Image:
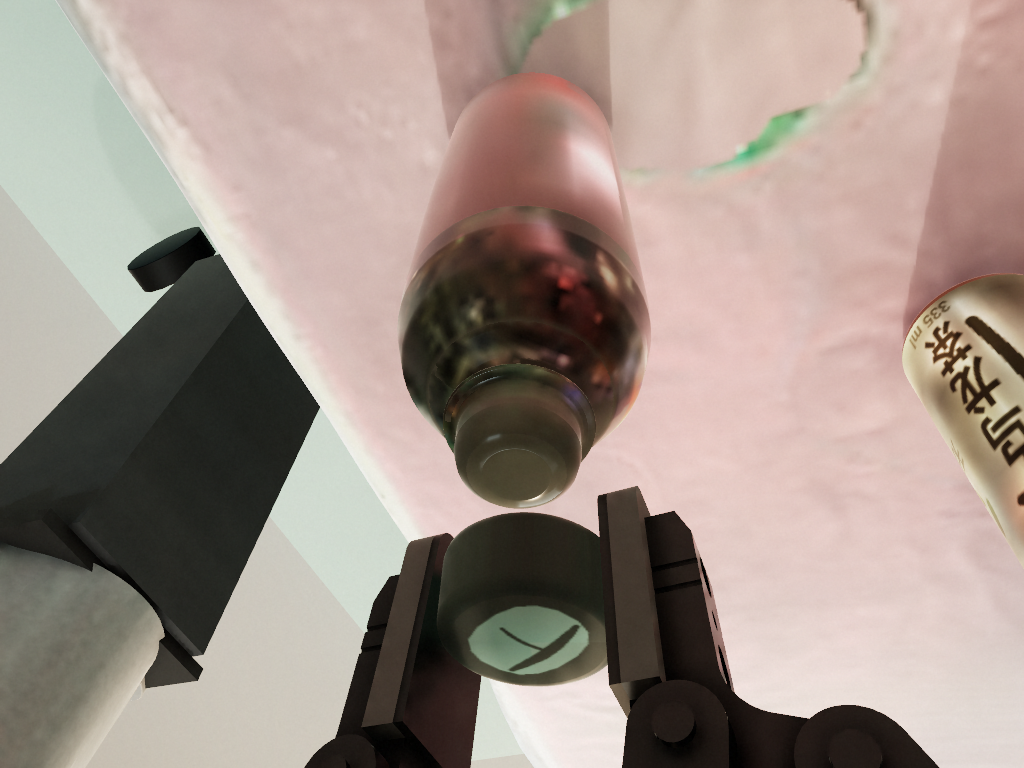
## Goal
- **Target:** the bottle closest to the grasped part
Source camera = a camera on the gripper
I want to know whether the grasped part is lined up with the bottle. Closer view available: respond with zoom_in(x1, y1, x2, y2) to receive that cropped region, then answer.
zoom_in(390, 390, 750, 750)
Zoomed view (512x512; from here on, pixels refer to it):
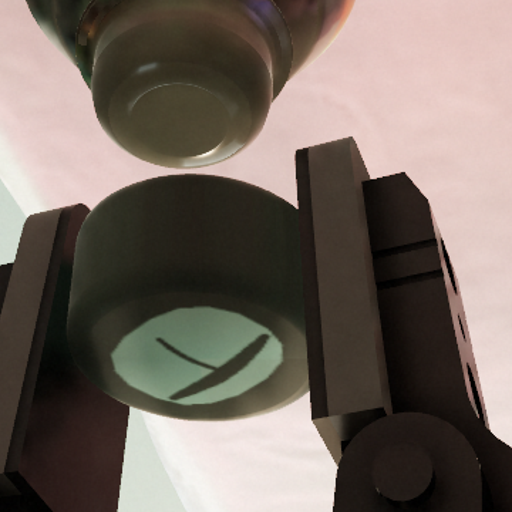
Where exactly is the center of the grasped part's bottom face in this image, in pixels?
(200, 247)
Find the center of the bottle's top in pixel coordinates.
(178, 121)
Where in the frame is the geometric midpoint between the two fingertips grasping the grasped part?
(210, 262)
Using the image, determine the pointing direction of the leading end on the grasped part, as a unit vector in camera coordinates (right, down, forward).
[0.06, -0.60, 0.80]
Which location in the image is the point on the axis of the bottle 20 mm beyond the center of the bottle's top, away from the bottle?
(168, 232)
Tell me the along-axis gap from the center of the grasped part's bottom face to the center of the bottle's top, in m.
0.0223 m
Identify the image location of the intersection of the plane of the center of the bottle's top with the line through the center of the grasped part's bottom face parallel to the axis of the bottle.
(208, 121)
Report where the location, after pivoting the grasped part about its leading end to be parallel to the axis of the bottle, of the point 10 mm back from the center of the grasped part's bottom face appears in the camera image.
(196, 316)
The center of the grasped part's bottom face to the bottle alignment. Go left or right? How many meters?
Left, 0.0041 m
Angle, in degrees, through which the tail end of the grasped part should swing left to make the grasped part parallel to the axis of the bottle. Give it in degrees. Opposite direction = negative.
1
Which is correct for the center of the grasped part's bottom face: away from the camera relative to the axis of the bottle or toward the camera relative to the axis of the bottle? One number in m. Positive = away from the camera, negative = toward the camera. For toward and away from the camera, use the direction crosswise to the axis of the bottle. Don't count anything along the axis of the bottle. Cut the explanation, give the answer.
-0.0004
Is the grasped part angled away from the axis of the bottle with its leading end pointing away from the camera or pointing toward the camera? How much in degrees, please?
Toward, 2 deg
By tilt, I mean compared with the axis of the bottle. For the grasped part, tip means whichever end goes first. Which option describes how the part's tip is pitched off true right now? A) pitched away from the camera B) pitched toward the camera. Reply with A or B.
B
